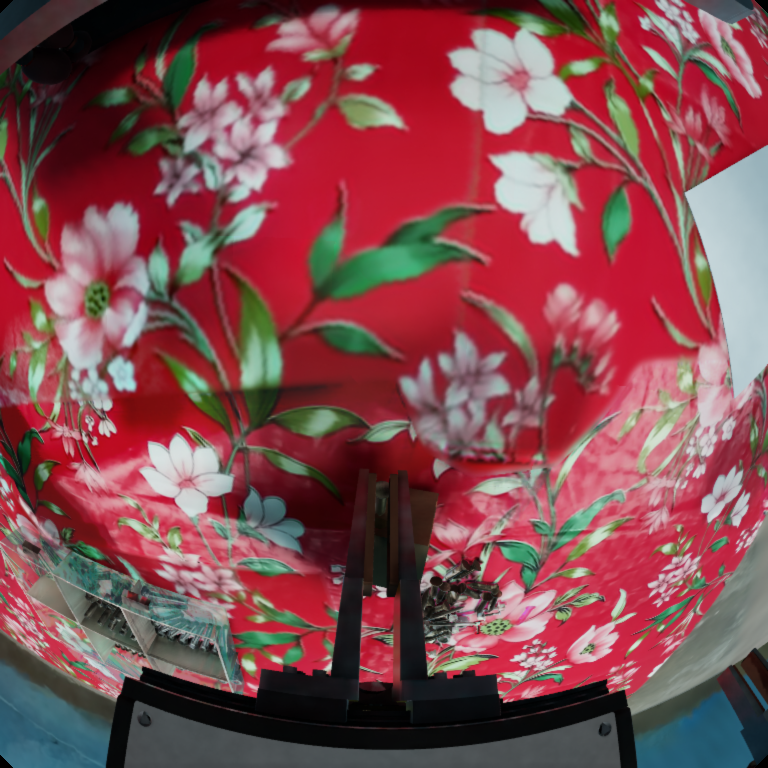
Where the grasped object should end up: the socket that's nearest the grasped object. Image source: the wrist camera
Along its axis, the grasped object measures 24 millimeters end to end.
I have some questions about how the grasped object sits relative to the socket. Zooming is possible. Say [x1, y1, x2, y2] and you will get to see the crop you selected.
[350, 450, 450, 550]
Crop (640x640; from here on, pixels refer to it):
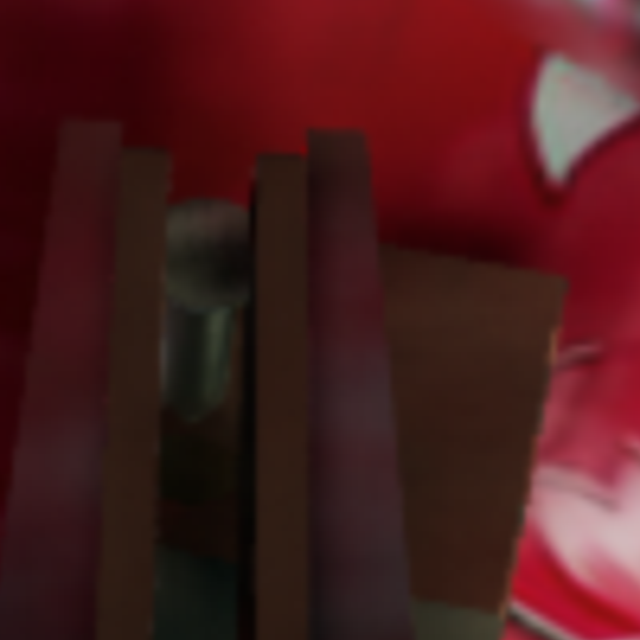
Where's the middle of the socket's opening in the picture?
[187, 468]
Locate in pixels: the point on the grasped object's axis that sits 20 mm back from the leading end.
[203, 284]
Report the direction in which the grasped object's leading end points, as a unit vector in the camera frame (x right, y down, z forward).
[-0.05, 0.73, 0.68]
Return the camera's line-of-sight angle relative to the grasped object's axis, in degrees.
26 degrees
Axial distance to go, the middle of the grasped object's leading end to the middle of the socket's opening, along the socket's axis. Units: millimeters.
0.5 mm
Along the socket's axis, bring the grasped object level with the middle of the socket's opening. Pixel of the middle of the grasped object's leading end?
[189, 426]
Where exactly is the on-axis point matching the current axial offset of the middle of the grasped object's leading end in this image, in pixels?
[187, 463]
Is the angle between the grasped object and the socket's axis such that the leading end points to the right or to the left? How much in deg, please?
0 degrees
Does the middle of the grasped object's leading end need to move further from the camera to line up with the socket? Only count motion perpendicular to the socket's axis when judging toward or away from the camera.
No
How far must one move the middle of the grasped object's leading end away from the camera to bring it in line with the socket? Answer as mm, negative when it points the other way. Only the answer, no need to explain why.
-4.8
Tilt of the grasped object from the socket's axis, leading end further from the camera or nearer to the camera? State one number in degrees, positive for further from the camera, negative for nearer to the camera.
26
